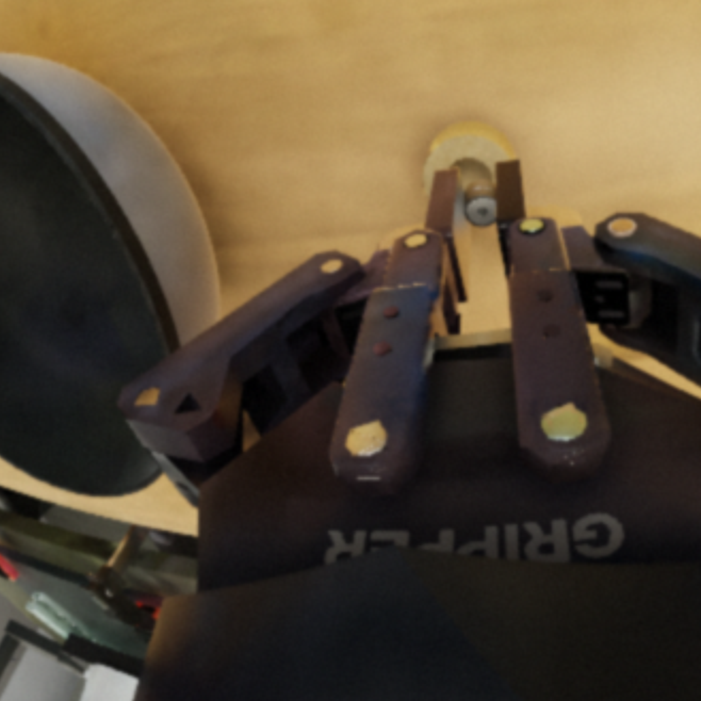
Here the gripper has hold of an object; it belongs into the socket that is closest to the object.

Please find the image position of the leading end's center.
(482, 194)

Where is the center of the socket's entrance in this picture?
(469, 179)

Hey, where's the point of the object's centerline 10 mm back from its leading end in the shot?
(482, 211)

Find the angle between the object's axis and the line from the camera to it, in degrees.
27

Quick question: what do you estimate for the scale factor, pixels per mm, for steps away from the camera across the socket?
2.8

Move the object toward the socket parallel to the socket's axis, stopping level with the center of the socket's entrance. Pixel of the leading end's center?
(485, 167)

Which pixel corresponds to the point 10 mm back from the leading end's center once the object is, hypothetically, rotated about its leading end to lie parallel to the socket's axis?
(480, 209)

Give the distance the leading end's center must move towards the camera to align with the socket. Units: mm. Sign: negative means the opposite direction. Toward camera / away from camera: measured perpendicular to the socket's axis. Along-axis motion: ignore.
-5

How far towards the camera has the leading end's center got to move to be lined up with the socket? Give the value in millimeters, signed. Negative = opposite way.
-5

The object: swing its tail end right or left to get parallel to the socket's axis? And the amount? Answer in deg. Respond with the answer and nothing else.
4 degrees left

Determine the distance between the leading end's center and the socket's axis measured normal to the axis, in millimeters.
7
